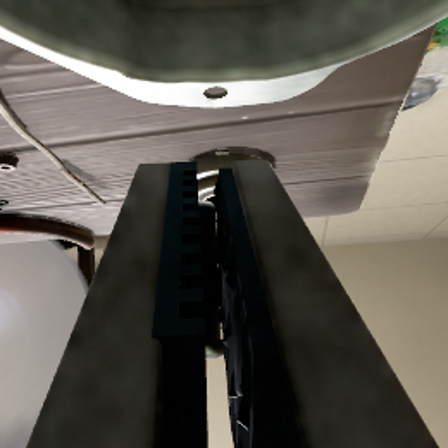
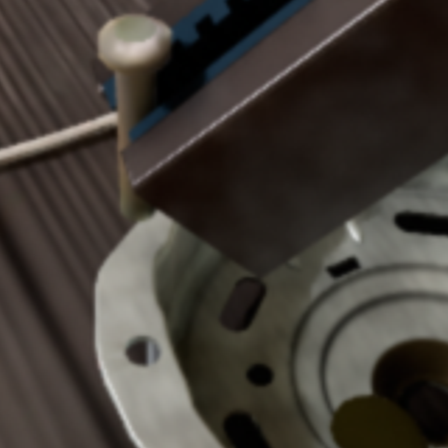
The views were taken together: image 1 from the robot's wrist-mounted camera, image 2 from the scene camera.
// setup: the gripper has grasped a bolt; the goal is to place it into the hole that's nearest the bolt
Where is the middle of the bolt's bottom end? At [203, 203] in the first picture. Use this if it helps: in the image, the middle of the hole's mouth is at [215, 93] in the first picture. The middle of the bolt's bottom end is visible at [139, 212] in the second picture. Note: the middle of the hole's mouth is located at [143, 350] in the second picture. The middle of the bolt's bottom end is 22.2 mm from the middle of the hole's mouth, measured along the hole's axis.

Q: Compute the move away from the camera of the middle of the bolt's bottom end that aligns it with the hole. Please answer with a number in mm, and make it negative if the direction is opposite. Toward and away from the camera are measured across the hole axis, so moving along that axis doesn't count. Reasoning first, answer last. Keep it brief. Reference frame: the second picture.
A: The second picture: leading end at [139, 212], hole at [143, 350]
The first picture: leading end at [203, 203], hole at [215, 93]
Let g be the gap along the axis, d the offset away from the second picture's camera, and s the offset to the right in the second picture
s ≈ -1.5 mm
In the second picture it looks 15.5 mm out along the axis: 0.6 g + 0.8 d + 0.01 s = 15.5
In the first picture it looks 19.1 mm out along the axis: 0.85 g - 0.18 d - 0.49 s = 19.1
Solving: g = 22.2 mm, d = 2.8 mm
Answer: -2.8
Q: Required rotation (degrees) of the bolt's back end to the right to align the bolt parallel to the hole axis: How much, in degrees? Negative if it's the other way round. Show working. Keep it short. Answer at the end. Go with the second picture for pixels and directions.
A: Leading end at [139, 212]
20 mm back along its center line: [136, 77]
If it were straight, that would be at [147, 75]
The difference has a component of 10.9 px to the left
At about 9.91 px/mm, that's 10.9 / 9.91 = 1.1 mm
Its back end leans asin(1.1 / 20) = 3° that way, so its leading end points to the right
Answer: 3
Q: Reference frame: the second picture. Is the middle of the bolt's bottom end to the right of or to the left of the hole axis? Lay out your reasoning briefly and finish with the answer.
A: Leading end at [139, 212], hole at [143, 350]
Gap along the axis ≈ 22.2 mm
Pushed straight in, it lands at [132, 332]
Its miss has a component of 12.2 px to the left
Scale that way ≈ 7.91 px/mm
Offset = 12.2 / 7.91 = 1.5 mm
Answer: Left
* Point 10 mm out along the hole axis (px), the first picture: [217, 139]
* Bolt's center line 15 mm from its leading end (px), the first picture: [206, 288]
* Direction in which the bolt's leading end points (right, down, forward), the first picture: [-0.03, -0.96, 0.28]
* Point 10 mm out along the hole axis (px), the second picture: [146, 300]
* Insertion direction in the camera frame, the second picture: [-0.03, 0.69, 0.72]
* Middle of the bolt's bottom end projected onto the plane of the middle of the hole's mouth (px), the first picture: [199, 95]
